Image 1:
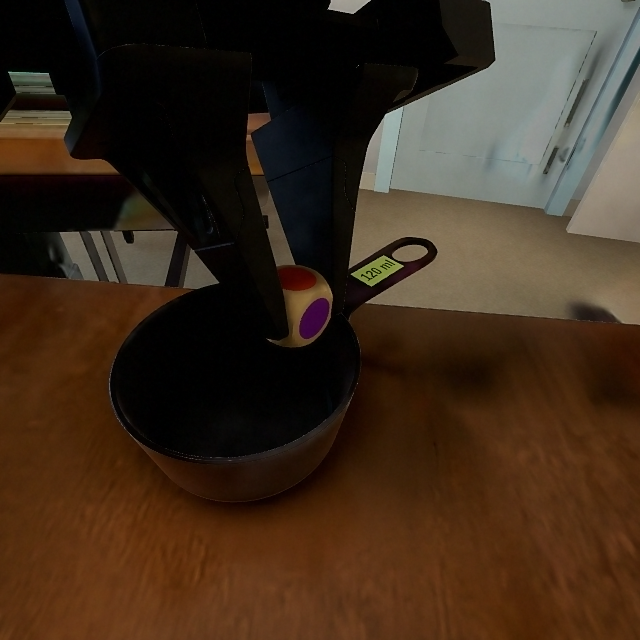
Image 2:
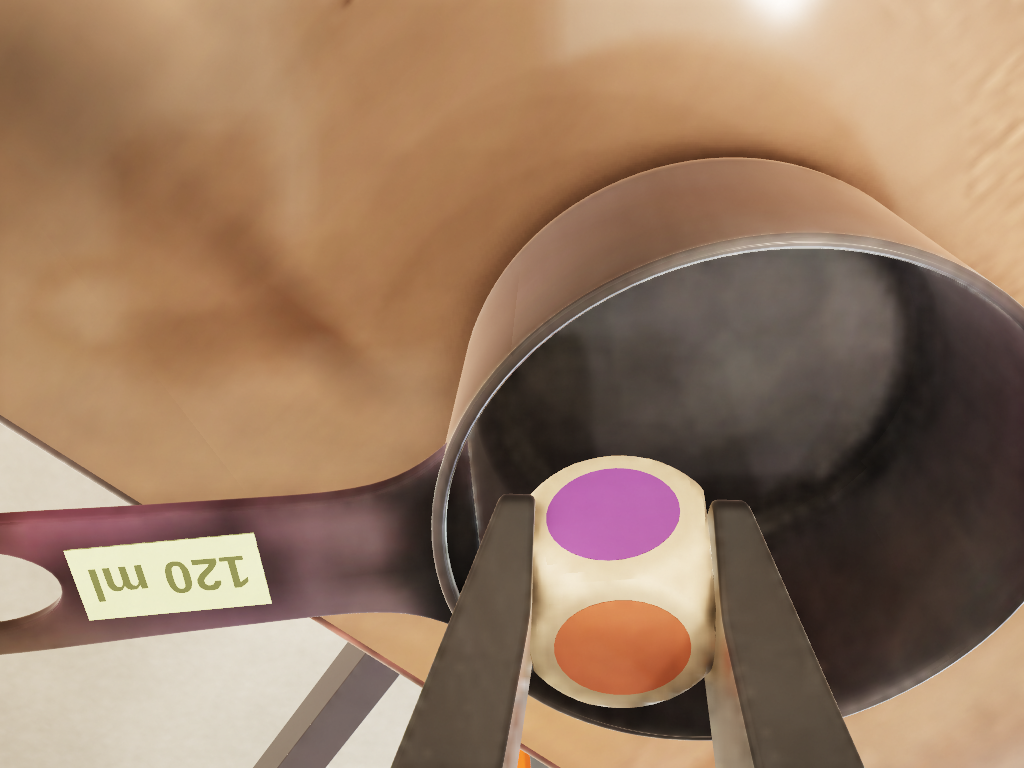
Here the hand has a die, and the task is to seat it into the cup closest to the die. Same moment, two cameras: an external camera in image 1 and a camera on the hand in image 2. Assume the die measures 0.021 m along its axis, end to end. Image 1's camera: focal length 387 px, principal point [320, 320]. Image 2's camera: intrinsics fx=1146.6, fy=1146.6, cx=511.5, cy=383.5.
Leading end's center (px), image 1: [290, 329]
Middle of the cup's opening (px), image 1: [241, 350]
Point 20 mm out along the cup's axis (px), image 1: [235, 306]
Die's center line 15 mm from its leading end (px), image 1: [292, 294]
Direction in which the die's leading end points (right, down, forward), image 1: [-0.09, 0.81, 0.58]
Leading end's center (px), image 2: [617, 518]
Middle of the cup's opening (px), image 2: [759, 526]
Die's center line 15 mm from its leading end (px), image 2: [621, 607]
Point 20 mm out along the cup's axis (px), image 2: [800, 639]
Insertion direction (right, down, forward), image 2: [-0.05, -0.53, 0.84]
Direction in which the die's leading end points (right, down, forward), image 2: [0.05, -0.58, 0.82]
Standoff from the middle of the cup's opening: 1.7 mm
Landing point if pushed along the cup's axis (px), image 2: [615, 509]
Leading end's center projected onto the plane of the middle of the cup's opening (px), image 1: [290, 333]

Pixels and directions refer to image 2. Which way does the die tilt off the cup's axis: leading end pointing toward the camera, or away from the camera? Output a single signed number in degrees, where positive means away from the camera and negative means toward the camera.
-1

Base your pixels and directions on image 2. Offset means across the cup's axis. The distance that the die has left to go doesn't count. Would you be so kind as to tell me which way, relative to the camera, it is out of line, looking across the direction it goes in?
Toward the camera

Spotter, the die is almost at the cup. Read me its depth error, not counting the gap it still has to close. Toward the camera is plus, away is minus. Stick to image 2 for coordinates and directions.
+8.9 mm

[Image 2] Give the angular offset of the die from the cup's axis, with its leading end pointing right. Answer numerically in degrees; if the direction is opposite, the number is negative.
6

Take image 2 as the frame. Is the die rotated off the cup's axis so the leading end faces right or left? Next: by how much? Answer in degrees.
6 deg right
